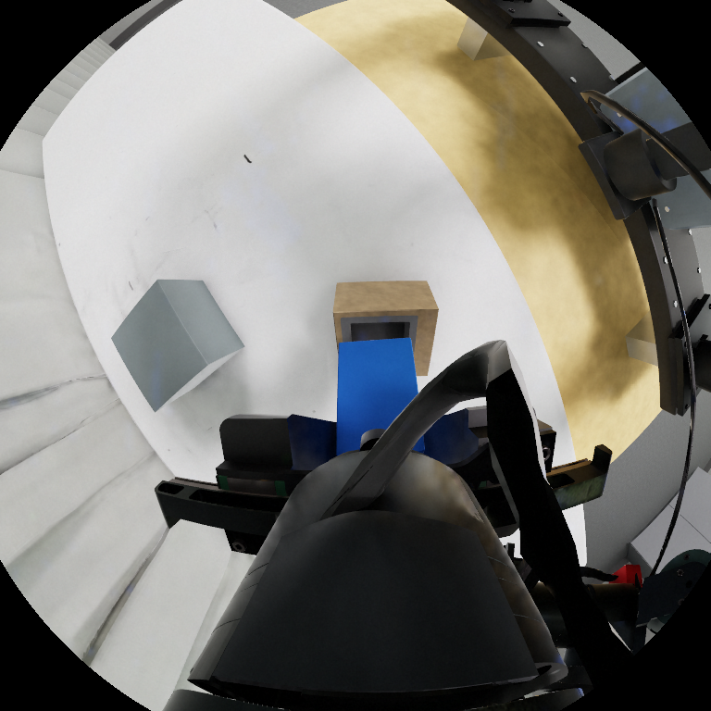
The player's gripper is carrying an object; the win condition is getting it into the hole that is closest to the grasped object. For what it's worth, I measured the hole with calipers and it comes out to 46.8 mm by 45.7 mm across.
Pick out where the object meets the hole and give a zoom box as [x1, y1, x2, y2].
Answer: [240, 220, 500, 480]
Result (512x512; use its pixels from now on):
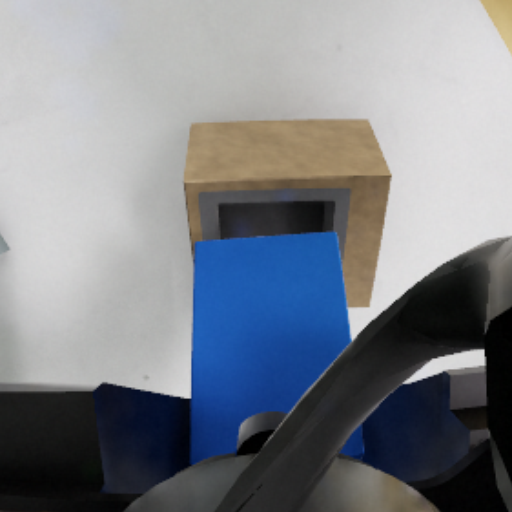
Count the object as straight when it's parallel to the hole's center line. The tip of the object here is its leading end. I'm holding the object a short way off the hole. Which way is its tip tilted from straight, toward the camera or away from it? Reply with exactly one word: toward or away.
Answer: toward
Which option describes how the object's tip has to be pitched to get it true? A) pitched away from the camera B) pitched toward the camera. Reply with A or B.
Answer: A
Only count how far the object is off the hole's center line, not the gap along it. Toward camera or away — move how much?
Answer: 14 mm away from the camera.
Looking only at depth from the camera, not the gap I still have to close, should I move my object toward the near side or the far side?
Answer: Toward the far side.
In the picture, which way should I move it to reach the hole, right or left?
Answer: right
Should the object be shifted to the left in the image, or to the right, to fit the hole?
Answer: It should be shifted to the right.
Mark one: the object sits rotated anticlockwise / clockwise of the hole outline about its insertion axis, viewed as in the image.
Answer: anticlockwise
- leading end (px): (269, 275)
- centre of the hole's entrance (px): (274, 249)
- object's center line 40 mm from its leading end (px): (274, 384)
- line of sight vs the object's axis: 57°
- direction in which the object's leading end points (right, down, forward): [-0.01, -0.83, 0.55]
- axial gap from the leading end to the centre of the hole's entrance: 29 mm
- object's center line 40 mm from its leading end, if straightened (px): (274, 368)
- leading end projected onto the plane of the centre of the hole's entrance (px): (265, 222)
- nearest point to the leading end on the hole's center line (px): (278, 302)
